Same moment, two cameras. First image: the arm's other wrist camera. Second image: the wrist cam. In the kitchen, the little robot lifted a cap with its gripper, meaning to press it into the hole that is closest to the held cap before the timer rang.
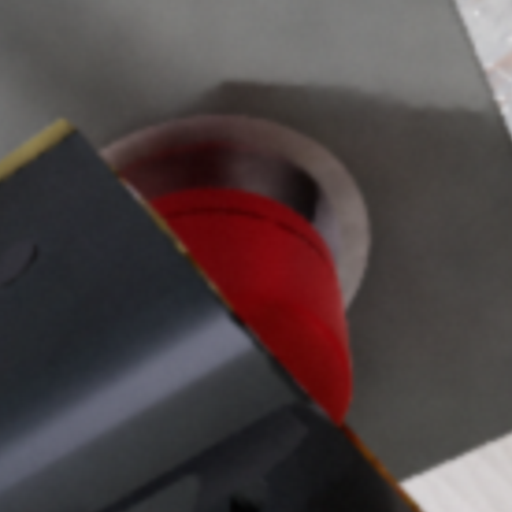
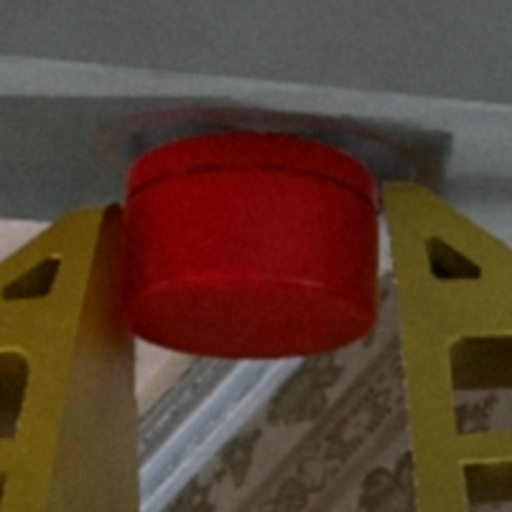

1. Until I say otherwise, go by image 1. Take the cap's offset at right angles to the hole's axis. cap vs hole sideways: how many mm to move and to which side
0.7 mm, left
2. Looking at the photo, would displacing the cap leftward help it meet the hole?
Yes
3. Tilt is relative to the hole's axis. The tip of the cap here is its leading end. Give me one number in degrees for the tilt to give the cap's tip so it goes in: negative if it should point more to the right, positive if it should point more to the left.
+10°
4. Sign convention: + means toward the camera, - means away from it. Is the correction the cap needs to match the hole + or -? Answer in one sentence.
The correction is +.
